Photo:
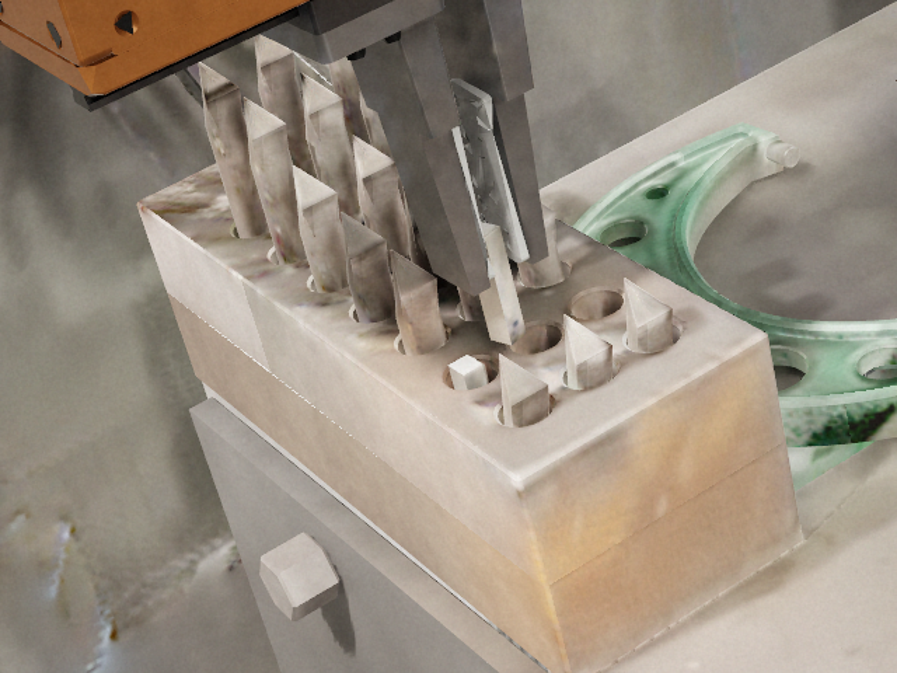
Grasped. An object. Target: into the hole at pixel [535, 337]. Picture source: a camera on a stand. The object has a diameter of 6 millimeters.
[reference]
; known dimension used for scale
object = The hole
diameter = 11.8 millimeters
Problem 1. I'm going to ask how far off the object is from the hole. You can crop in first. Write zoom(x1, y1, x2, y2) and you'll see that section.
zoom(440, 240, 660, 460)
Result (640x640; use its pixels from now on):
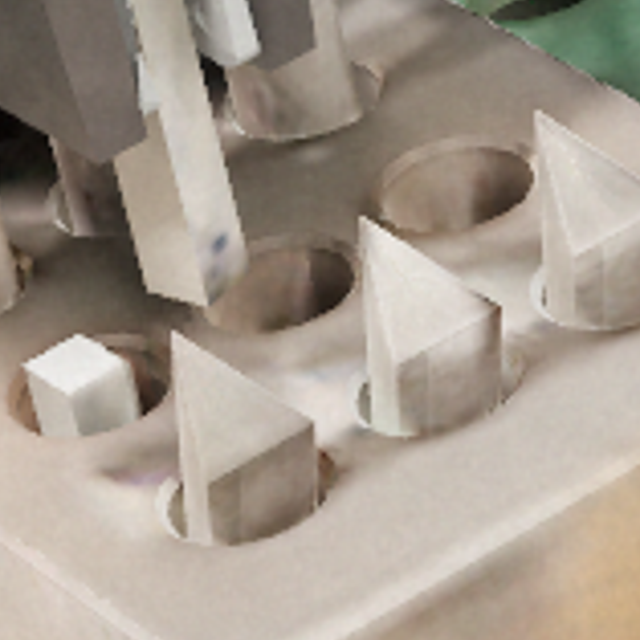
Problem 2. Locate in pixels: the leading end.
(203, 278)
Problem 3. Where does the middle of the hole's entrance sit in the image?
(276, 283)
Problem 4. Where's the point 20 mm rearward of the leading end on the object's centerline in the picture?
(144, 46)
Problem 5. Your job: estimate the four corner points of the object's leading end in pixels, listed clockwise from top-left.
(147, 291), (198, 249), (259, 264), (208, 307)
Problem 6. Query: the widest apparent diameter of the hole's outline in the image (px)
160 px
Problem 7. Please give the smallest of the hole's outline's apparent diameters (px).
85 px
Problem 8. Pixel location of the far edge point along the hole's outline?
(266, 242)
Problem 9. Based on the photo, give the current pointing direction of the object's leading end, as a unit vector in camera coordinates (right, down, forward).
[0.23, 0.84, 0.50]
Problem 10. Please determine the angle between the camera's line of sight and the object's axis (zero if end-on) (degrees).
60°
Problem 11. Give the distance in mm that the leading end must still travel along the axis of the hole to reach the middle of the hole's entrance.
3.9 mm
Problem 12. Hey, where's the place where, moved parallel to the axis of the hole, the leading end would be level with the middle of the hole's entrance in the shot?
(214, 321)
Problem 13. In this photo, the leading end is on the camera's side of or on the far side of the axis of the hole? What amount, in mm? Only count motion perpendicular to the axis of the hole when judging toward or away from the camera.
Camera's side, 3.2 mm
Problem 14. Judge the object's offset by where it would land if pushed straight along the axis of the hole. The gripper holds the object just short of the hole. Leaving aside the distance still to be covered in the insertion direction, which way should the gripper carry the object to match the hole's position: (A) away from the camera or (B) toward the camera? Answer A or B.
A
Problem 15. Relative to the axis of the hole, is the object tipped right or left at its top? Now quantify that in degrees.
0°
